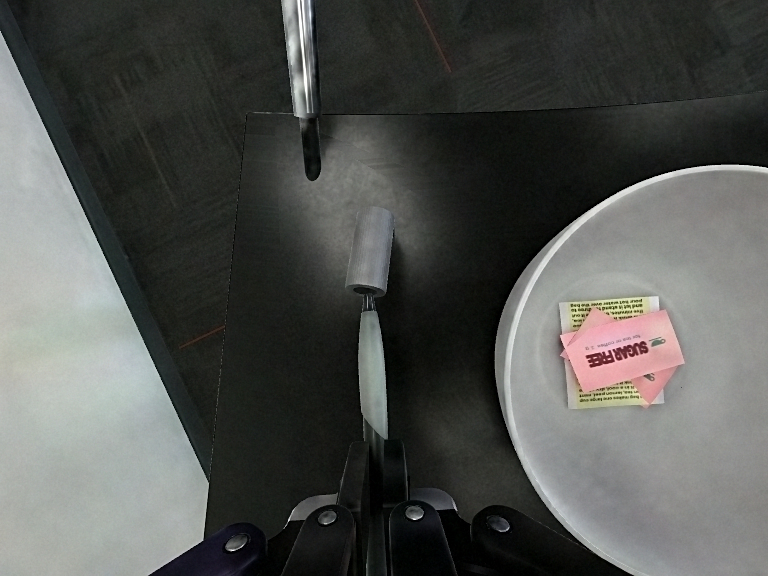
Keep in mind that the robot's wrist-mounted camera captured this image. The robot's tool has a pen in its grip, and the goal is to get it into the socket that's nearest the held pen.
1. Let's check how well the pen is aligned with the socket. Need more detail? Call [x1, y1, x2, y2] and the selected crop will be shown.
[310, 260, 420, 370]
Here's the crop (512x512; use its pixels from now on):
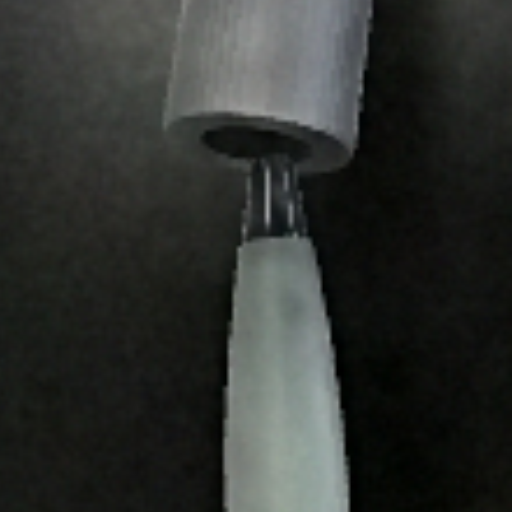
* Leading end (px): [271, 159]
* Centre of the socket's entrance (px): [257, 145]
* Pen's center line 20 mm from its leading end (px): [281, 371]
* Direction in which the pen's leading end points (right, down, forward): [-0.06, -0.95, 0.30]
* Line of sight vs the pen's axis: 74°
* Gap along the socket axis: 1.3 mm
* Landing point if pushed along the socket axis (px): [273, 146]

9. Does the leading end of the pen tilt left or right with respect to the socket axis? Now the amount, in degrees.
10° left

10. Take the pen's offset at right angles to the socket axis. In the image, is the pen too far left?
No

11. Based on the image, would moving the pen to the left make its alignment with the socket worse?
No
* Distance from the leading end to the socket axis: 1.6 mm
